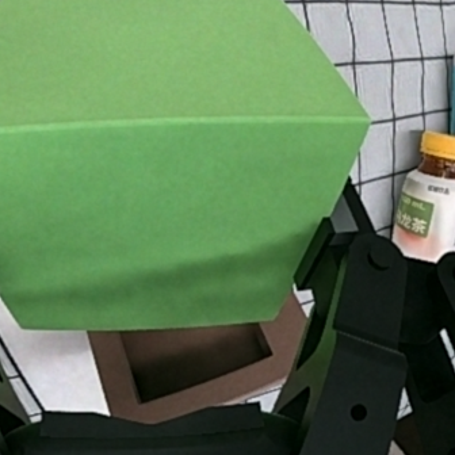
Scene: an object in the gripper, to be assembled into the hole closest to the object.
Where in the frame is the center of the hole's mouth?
(183, 319)
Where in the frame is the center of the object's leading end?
(143, 228)
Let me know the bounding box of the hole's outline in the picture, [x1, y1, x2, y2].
[101, 243, 274, 405]
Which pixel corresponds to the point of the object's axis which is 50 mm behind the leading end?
(138, 97)
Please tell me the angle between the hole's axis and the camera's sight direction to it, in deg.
19°
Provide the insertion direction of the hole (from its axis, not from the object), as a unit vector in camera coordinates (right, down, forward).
[0.12, 0.61, 0.79]
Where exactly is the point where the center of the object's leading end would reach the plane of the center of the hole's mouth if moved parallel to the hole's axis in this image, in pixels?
(169, 329)
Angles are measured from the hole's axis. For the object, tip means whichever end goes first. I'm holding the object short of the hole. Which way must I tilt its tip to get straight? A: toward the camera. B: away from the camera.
B
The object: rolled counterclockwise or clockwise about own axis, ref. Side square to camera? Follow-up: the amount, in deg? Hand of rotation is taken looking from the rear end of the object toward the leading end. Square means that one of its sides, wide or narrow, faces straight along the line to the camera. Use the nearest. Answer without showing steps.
0°
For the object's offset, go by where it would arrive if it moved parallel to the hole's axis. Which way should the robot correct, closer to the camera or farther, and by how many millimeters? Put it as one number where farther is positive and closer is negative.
+3.7 mm
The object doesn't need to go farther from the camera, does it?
Yes, it does.
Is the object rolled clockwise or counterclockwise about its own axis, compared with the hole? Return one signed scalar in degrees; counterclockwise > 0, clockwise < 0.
-15
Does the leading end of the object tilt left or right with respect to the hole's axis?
left
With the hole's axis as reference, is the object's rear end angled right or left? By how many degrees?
right, 7°
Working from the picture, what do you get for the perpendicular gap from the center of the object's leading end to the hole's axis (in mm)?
9.1 mm
